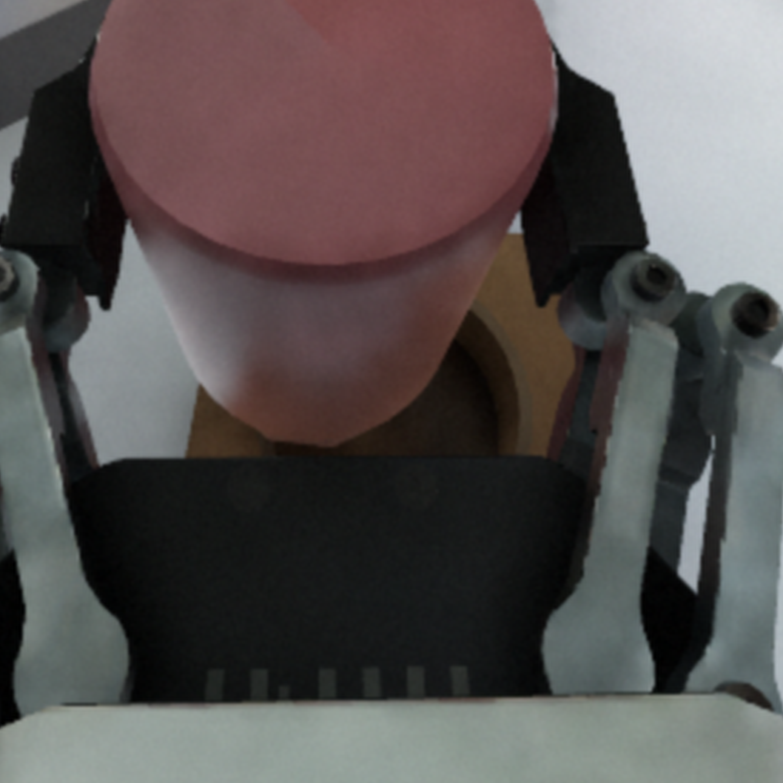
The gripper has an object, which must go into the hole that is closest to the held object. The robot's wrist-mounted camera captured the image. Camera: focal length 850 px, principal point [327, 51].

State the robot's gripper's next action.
Shift the object 0.0216 m to the right and 0.0163 m toward the bottom of the picture. Then push it straight in.
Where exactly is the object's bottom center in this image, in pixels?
[314, 325]
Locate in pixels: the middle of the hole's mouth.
[393, 400]
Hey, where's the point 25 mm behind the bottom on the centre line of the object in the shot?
[315, 294]
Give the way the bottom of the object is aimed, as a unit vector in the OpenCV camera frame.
[-0.02, 0.57, 0.82]
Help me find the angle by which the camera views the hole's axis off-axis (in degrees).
13
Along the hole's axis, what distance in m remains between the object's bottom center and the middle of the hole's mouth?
Hard to tell when looking along the axis: about 0.0000 to 0.0170 m. A side view would help.
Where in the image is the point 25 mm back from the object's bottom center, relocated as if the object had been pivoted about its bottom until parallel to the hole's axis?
[314, 294]
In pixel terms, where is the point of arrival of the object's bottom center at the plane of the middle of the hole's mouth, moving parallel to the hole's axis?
[314, 339]
